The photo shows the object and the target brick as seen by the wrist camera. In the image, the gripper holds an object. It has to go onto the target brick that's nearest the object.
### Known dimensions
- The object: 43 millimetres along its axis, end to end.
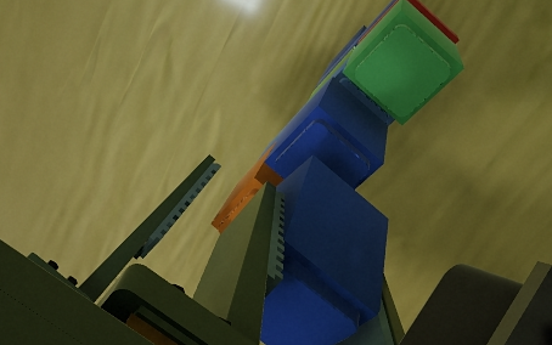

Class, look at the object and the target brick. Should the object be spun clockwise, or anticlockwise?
anticlockwise
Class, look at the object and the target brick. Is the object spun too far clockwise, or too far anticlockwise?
clockwise
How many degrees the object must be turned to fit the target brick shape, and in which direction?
2° counterclockwise
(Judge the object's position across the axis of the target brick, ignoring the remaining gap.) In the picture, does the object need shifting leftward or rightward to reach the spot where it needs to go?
It needs shifting leftward.
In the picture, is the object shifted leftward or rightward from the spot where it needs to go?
It's shifted rightward.
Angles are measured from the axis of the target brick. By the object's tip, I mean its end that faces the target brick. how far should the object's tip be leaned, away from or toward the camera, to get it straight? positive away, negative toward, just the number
+8°
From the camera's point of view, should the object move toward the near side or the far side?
Toward the near side.
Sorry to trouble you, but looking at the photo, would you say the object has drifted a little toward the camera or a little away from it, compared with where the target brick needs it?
away
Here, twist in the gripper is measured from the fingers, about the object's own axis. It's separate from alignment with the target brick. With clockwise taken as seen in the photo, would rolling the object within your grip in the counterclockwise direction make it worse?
No
